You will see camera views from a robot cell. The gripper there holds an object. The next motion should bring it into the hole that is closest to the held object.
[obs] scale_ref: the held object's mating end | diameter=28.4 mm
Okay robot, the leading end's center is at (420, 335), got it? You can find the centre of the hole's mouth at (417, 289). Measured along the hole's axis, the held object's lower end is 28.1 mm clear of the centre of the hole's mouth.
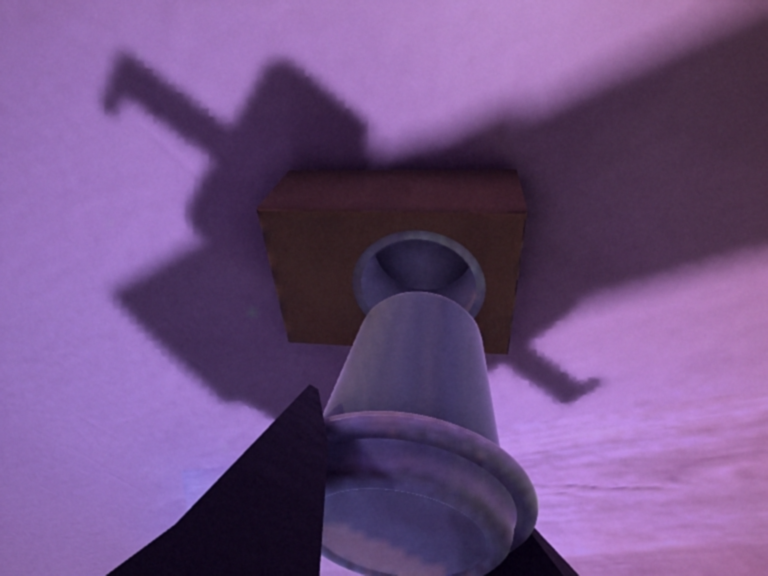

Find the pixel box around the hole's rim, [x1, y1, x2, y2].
[361, 239, 476, 333]
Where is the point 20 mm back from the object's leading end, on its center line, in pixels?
(411, 411)
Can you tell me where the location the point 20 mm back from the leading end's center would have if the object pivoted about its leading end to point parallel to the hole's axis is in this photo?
(411, 411)
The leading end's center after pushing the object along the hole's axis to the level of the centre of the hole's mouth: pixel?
(429, 263)
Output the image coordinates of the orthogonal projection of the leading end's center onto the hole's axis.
(407, 363)
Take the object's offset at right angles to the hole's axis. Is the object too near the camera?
Yes
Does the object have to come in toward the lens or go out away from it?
out
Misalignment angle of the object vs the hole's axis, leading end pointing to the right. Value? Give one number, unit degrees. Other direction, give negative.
0
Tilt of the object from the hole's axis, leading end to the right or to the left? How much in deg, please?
0 degrees
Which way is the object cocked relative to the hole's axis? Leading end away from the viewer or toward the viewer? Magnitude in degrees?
1 degree toward
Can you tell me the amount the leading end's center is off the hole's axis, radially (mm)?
8.9
